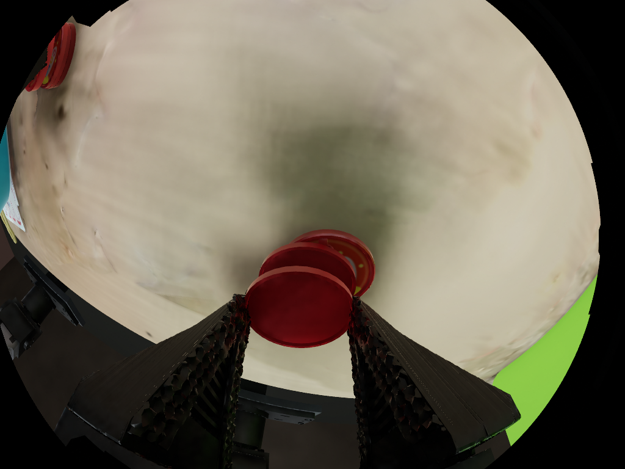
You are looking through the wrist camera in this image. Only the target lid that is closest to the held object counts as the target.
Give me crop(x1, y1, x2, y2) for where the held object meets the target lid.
crop(240, 220, 430, 410)
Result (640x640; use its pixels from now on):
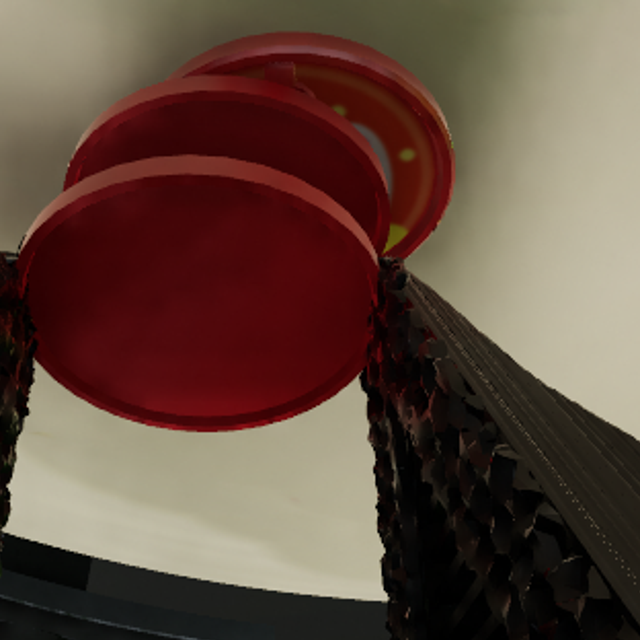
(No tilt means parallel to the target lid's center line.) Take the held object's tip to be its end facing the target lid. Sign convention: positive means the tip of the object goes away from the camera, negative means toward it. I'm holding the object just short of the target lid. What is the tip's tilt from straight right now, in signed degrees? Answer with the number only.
5
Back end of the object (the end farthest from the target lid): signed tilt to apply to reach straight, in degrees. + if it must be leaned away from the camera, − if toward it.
5°
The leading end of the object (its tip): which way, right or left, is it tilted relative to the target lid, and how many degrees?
Left, 3°
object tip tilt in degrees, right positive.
-3
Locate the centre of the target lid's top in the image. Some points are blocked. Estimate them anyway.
(224, 227)
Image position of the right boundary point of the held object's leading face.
(377, 314)
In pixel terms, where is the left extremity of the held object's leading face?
(17, 280)
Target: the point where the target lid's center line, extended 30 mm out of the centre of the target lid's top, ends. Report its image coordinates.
(203, 395)
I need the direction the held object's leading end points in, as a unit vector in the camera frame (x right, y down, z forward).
[-0.01, -0.45, 0.90]
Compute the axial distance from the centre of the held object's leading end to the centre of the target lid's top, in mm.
15.3
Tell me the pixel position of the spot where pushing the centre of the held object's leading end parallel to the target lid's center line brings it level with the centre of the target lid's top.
(209, 224)
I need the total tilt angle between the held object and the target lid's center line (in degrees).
6
